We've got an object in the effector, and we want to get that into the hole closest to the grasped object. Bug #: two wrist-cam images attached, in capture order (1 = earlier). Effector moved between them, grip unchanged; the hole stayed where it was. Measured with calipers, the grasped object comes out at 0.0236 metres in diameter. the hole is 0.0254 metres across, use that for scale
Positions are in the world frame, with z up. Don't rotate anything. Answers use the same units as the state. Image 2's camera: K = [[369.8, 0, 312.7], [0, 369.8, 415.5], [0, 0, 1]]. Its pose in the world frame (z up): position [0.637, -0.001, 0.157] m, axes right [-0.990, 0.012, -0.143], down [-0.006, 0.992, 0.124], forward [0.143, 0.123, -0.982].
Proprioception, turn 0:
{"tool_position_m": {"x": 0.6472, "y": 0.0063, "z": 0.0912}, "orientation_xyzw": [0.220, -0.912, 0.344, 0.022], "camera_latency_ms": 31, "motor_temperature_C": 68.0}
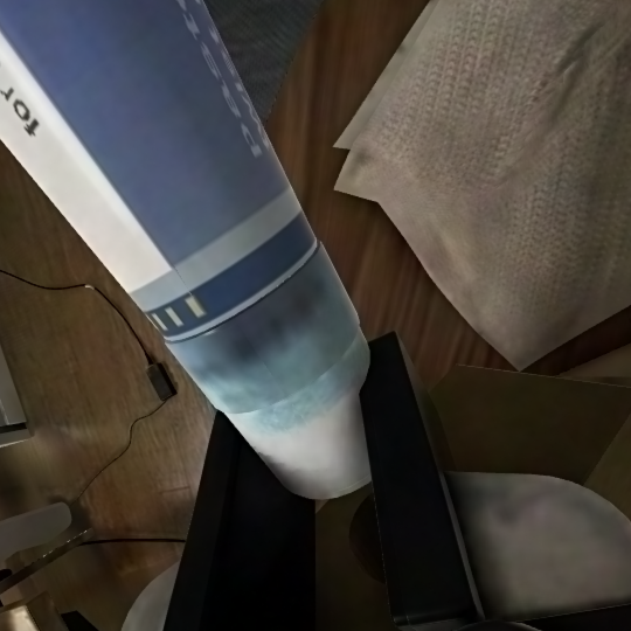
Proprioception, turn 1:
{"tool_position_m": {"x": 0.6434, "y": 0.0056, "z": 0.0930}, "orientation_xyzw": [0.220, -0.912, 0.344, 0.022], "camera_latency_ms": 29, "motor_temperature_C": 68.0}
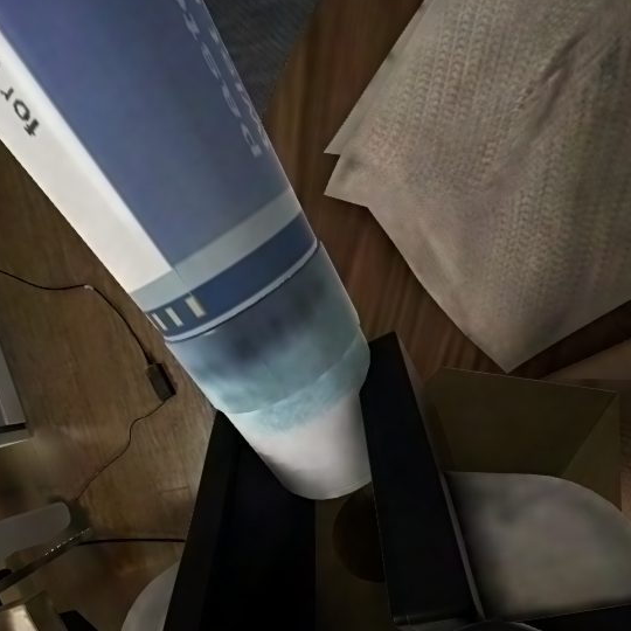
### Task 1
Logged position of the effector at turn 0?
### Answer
{"x": 0.6472, "y": 0.0063, "z": 0.0912}
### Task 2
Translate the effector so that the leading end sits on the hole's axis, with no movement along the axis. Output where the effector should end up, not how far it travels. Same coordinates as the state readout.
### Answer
{"x": 0.6443, "y": 0.0049, "z": 0.0912}
